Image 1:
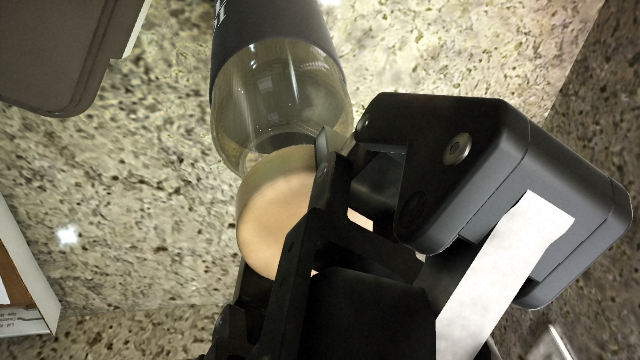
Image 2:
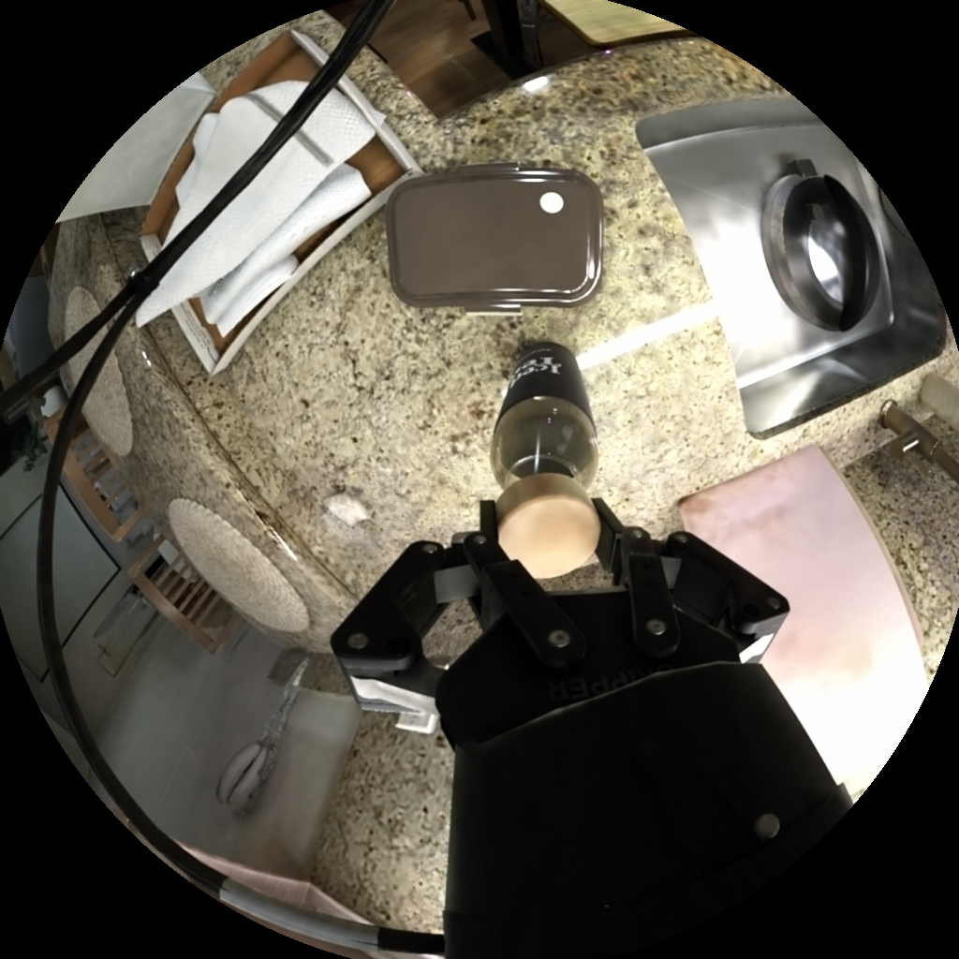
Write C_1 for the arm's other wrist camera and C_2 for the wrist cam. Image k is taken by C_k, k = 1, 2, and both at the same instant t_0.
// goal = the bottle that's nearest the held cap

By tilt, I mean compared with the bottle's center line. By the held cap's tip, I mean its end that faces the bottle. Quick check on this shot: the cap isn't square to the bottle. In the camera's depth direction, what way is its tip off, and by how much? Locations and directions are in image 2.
Away from the camera, 4°

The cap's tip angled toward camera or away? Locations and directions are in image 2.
away

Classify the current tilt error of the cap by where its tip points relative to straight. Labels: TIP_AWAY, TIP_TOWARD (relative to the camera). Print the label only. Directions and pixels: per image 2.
TIP_AWAY

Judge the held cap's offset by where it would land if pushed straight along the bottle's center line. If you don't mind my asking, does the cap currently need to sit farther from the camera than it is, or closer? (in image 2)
closer

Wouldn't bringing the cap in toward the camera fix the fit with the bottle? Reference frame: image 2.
Yes

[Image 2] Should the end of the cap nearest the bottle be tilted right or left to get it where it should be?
right

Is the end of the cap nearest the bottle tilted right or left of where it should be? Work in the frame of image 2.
left
